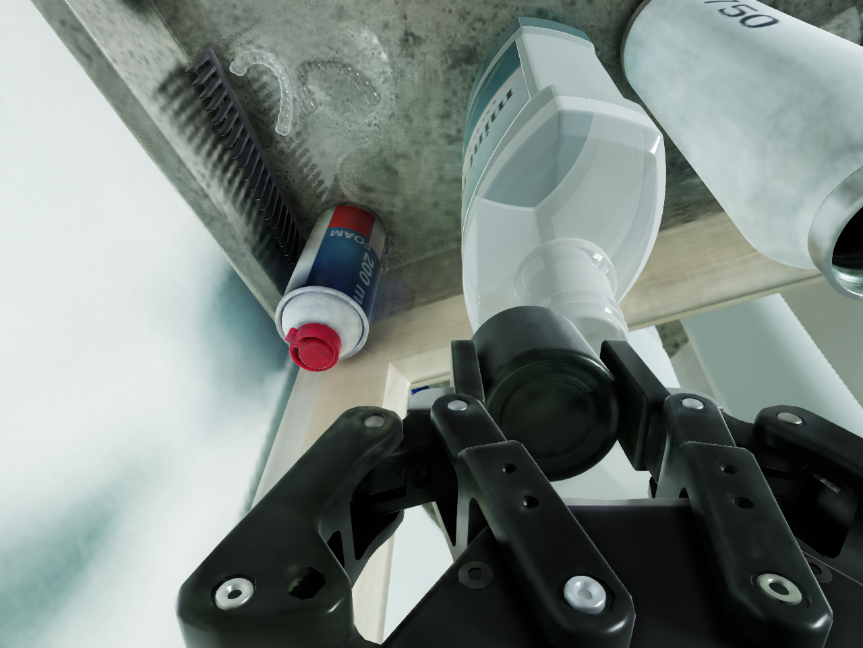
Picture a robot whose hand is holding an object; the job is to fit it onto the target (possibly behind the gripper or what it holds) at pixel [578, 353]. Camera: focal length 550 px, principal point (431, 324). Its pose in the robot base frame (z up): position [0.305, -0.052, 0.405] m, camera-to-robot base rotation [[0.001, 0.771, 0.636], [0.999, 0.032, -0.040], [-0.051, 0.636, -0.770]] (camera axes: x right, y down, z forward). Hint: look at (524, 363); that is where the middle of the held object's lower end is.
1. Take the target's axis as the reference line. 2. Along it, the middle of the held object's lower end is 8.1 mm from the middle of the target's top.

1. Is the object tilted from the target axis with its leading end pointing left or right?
Left

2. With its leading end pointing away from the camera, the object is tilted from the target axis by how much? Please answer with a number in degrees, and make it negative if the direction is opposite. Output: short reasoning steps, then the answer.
If it were straight, the object would be seen about 44° from end-on
It's seen about 24° from end-on
Its rear end leans 44 - 24 = 20° towards the camera, so its leading end points away from the camera
=> +20

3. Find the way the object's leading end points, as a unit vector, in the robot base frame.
[0.37, -0.05, -0.93]

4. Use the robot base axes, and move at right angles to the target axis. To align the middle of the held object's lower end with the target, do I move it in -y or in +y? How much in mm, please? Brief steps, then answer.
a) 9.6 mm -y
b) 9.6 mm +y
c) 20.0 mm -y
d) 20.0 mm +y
Move right ≈ 18.7 mm, along [-0.26, 0.97, 0.00]
Move away from the camera ≈ 7.1 mm, along [0.97, 0.26, 0.00]
y: 18.7 × 0.97 + 7.1 × 0.26 = 20.0 mm
=> d

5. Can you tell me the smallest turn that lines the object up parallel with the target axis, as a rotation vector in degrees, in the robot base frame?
[3, 22, 0]

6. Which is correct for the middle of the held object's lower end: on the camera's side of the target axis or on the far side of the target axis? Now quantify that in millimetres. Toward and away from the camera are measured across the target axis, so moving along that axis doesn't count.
Camera's side, 7.1 mm
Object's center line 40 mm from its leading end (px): (549, 418)
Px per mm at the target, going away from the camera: 2.1
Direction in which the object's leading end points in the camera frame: [-0.01, -0.31, 0.95]
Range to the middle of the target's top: 20.2 cm
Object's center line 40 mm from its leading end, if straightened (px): (535, 459)
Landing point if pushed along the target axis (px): (523, 347)
